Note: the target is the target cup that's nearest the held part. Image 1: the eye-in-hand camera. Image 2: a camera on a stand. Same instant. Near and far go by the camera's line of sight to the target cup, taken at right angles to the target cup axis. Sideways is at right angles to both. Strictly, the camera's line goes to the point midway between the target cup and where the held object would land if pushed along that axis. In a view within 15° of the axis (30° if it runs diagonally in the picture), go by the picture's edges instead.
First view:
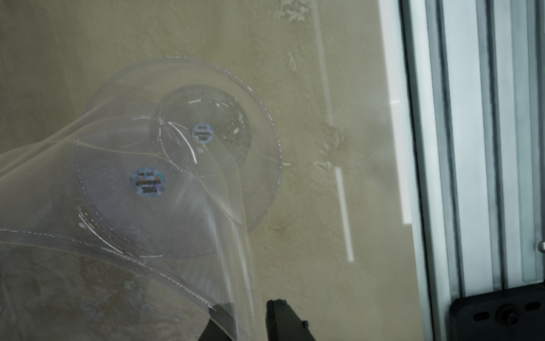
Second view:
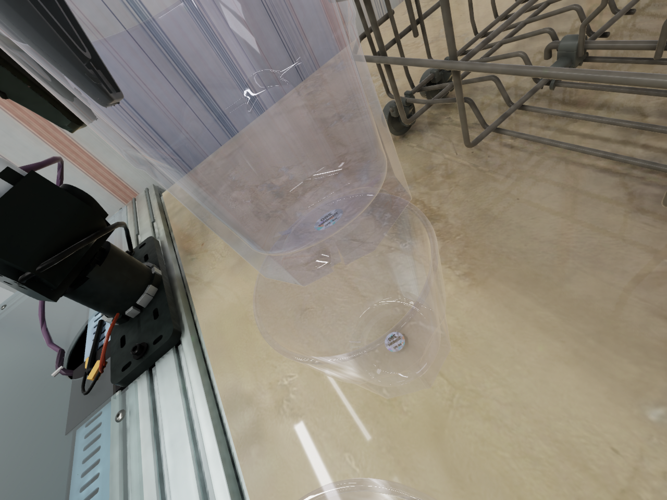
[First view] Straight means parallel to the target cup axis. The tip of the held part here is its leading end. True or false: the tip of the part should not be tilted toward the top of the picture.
True

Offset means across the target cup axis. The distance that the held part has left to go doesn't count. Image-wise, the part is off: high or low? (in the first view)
Low

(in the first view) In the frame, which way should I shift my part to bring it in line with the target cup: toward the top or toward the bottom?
top

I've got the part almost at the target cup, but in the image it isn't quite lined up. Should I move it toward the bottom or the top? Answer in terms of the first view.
top

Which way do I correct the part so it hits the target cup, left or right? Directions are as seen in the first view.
right

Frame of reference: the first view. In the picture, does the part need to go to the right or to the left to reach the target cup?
It needs to go to the right.

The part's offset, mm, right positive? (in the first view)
-8 mm
